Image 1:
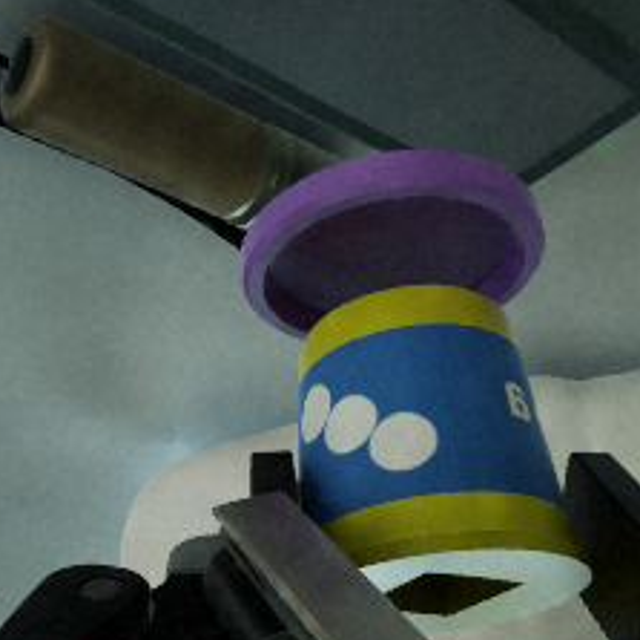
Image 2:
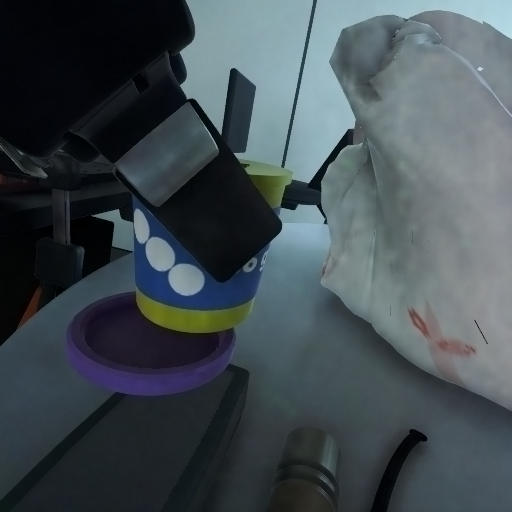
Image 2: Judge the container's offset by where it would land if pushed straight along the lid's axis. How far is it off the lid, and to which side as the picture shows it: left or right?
11.8 mm to the right

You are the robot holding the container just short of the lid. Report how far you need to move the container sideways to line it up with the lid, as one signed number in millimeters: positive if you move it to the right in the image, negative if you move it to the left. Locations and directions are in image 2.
-11.8 mm

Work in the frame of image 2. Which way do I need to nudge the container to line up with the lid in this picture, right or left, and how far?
Left, 11.8 mm

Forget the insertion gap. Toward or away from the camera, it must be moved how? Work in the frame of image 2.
Toward the camera

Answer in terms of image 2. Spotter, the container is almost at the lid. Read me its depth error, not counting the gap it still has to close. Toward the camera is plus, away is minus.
-5.8 mm

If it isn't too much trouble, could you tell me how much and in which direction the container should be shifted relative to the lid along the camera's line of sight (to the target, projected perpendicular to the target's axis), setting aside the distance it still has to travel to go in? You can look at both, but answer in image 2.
5.8 mm toward the camera

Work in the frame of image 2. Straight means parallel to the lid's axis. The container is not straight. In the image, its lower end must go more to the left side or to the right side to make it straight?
left

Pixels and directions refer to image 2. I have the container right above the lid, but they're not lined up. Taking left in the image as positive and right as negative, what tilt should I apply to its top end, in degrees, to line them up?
-2°

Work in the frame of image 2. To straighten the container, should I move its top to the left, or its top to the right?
Top to the right
